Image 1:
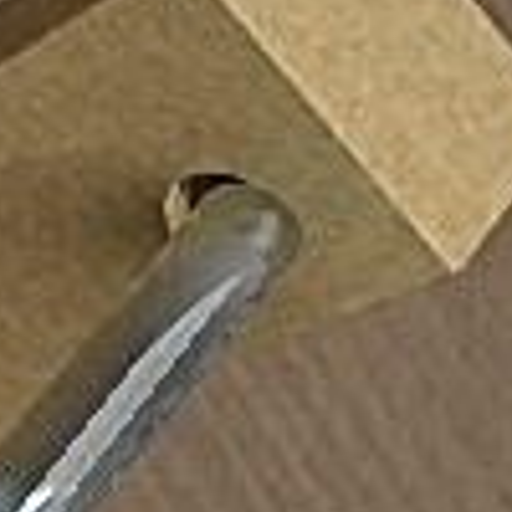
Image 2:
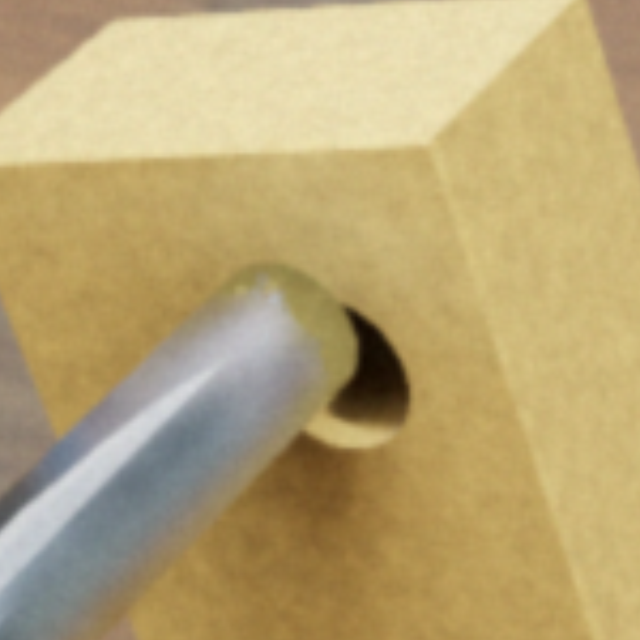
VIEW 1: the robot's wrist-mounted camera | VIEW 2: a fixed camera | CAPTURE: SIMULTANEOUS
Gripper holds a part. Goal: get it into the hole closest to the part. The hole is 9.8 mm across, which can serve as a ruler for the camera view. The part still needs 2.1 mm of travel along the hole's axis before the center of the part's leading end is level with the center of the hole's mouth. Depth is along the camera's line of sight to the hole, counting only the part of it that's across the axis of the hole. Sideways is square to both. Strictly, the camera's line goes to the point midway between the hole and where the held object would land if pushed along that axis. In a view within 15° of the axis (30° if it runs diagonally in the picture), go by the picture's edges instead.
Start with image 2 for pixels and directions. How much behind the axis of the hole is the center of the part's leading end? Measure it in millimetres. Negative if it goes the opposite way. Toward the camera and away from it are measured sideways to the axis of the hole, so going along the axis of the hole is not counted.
-2.5
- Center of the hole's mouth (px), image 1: (225, 224)
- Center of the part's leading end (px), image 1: (251, 226)
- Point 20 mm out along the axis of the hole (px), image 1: (89, 395)
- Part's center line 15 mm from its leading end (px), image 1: (145, 356)
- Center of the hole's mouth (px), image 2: (329, 371)
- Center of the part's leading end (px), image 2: (290, 327)
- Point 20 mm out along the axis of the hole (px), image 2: (131, 576)
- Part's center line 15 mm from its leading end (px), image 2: (138, 481)
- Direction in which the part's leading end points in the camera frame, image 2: [0.37, -0.52, 0.77]
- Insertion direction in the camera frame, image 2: [0.37, -0.52, 0.77]
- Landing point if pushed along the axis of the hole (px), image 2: (310, 308)
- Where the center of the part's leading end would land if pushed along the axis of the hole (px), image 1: (265, 208)
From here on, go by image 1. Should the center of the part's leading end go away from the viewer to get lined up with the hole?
Yes
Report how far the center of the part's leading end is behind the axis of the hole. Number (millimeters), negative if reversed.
-3.6
